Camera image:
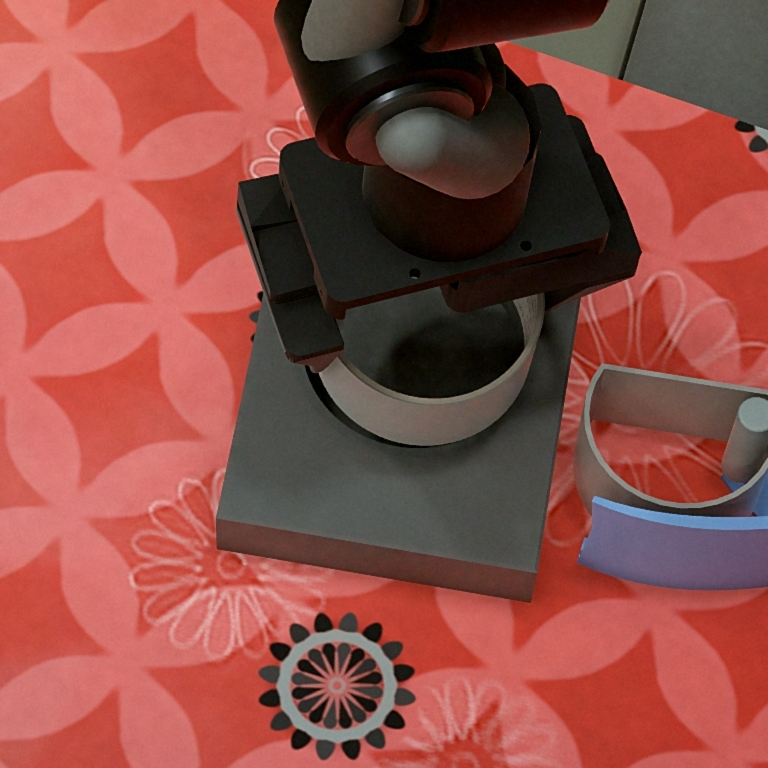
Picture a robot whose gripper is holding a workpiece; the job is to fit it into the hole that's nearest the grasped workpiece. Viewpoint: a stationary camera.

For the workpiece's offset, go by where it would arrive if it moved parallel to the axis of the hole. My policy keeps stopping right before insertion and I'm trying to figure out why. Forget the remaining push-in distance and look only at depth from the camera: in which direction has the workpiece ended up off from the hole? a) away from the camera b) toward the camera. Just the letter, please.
b
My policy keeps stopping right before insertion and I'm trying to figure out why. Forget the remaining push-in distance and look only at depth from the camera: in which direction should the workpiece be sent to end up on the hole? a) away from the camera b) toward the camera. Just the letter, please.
a
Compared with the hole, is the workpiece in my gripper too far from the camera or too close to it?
It's too close to the camera.
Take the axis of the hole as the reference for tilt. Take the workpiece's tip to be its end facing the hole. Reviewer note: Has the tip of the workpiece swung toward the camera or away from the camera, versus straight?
The tip has swung 6° away from the camera.
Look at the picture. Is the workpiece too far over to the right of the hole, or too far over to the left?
right
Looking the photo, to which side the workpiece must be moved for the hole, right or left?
Left
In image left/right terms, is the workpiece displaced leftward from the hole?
No
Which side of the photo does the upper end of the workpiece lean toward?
The right.
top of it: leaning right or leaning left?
right
